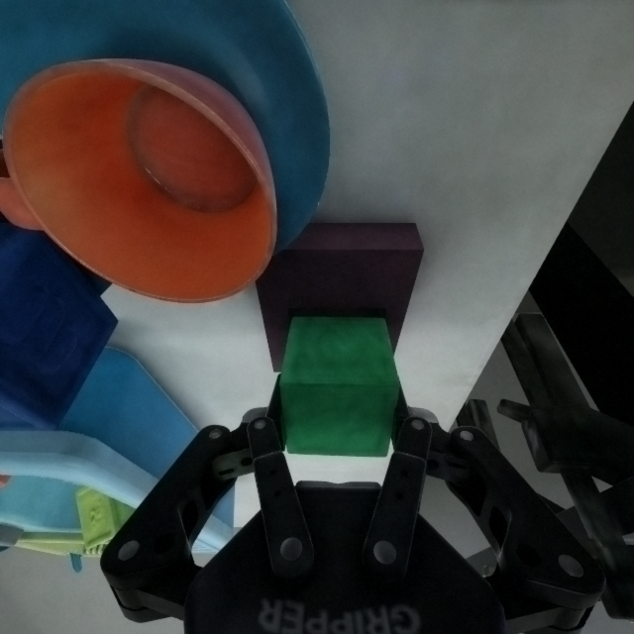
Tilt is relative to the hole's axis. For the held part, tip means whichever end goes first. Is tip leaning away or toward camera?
away

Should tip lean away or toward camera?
toward

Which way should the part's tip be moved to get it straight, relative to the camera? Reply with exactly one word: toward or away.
toward
